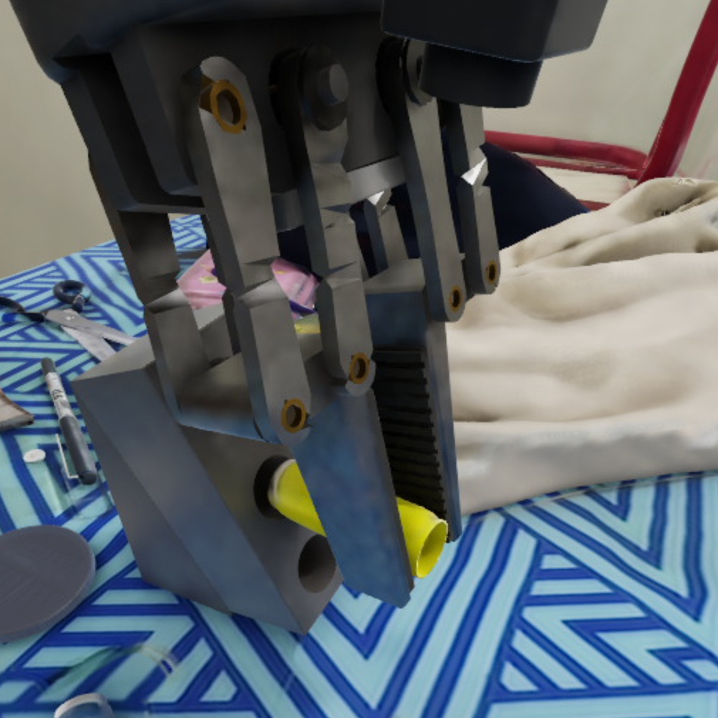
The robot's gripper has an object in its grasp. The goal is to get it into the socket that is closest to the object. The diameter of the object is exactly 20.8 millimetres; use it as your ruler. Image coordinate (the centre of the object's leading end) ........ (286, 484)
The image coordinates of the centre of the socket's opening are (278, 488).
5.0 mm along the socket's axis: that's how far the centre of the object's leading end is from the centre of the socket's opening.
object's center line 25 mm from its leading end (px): (343, 509)
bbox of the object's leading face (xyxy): [267, 459, 303, 508]
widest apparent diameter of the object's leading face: 52 px
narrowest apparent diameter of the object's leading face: 31 px
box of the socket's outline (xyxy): [253, 455, 300, 521]
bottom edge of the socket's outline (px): (275, 521)
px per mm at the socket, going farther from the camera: 2.0
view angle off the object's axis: 54°
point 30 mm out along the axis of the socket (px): (344, 493)
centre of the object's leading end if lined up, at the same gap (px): (288, 488)
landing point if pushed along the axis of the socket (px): (276, 483)

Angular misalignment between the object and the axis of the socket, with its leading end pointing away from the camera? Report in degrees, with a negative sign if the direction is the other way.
-6

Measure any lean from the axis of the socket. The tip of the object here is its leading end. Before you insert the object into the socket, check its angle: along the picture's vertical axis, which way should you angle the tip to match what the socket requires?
Down

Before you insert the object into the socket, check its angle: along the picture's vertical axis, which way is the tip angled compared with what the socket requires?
Up

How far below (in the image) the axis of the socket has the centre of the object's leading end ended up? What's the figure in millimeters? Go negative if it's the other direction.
-1.6

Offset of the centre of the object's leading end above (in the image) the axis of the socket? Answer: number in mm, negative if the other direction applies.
1.6

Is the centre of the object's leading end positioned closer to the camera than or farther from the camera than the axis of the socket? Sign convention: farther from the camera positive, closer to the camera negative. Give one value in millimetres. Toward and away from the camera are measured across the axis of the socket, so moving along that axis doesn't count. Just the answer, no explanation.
-1.2

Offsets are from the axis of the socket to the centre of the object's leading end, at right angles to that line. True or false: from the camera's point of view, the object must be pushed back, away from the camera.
True
